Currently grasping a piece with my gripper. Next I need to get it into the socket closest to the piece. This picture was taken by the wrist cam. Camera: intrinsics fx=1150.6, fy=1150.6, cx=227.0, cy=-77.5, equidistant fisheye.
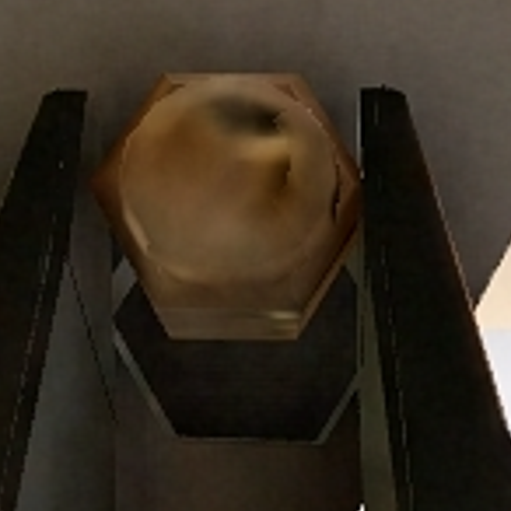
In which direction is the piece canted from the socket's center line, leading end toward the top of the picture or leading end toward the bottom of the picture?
Down
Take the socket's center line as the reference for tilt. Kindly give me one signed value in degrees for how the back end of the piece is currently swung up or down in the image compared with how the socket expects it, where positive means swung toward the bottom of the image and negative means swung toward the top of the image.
-4°
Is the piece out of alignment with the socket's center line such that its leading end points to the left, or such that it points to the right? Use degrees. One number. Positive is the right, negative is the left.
1
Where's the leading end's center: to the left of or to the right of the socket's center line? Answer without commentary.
Left
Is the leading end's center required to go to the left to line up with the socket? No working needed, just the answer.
No
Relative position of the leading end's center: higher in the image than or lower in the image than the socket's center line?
Higher
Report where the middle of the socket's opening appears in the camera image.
[246, 311]
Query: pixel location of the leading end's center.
[235, 238]
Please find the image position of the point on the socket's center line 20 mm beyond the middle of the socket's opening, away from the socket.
[244, 282]
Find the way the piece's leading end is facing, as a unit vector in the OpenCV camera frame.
[0.04, 0.49, 0.87]
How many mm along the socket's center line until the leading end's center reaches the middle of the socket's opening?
Hard to tell from nearly end-on: probably 1 to 12 mm. A look from the side would settle it.
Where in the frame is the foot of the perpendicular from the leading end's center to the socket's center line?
[245, 303]
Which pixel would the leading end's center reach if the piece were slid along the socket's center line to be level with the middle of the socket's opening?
[237, 251]
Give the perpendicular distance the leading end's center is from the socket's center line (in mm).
5.3
